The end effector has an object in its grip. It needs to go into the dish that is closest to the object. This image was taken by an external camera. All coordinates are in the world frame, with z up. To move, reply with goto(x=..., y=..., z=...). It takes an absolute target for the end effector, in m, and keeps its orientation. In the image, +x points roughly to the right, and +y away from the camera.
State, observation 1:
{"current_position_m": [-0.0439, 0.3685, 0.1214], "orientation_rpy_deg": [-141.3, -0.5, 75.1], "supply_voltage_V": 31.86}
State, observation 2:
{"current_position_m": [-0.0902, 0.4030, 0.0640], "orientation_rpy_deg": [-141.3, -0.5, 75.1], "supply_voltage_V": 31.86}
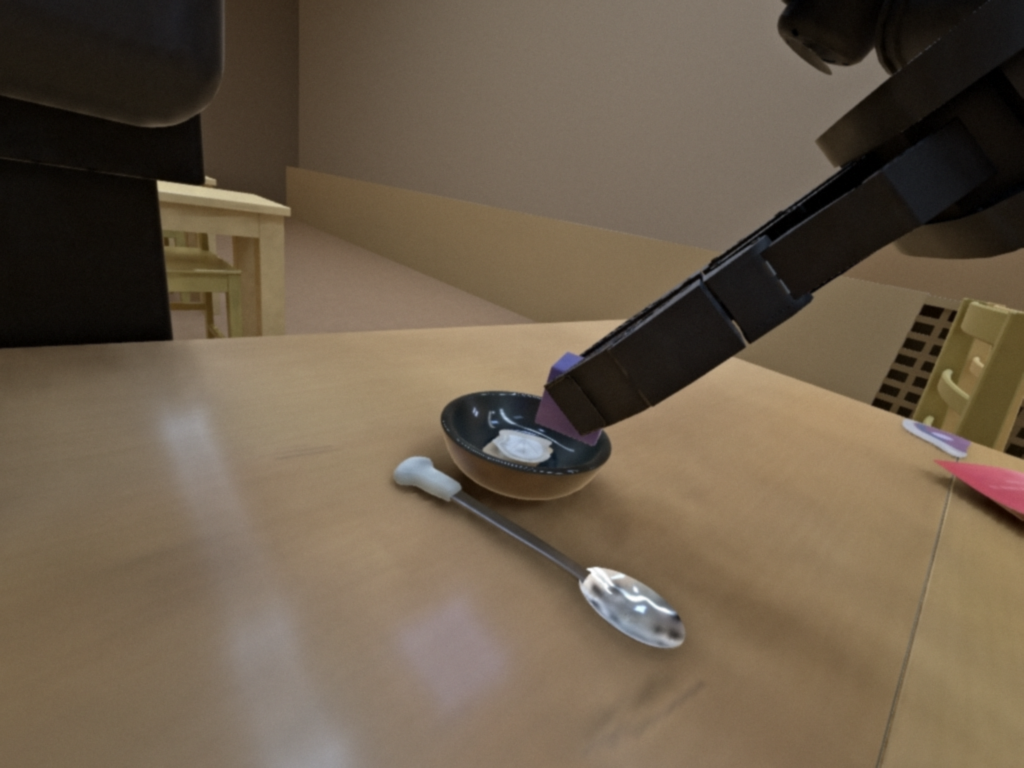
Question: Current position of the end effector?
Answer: [-0.0902, 0.4030, 0.0640]
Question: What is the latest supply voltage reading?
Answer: 31.86 V
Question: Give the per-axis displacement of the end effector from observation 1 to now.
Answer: [-0.0463, 0.0345, -0.0574]
